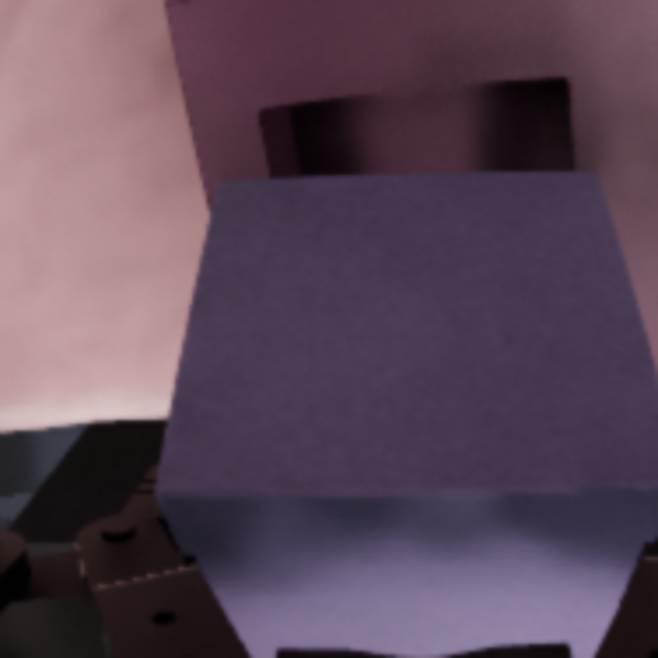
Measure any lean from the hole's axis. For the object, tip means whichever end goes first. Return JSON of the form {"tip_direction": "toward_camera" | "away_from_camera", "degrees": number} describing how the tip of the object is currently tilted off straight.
{"tip_direction": "toward_camera", "degrees": 15}
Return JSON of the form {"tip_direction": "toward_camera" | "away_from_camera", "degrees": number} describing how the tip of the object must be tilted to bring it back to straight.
{"tip_direction": "away_from_camera", "degrees": 15}
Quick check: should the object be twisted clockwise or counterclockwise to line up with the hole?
counterclockwise
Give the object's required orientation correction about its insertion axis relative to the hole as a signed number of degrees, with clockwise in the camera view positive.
-8°
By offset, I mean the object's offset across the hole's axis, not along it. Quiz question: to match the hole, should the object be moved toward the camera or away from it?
Toward it
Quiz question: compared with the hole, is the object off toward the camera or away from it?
Away from it
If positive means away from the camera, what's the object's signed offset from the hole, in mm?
+5 mm
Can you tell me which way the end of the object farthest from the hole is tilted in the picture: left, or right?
Right
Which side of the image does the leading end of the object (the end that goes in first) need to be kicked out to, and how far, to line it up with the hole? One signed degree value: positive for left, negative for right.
-13°
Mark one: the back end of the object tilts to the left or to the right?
right
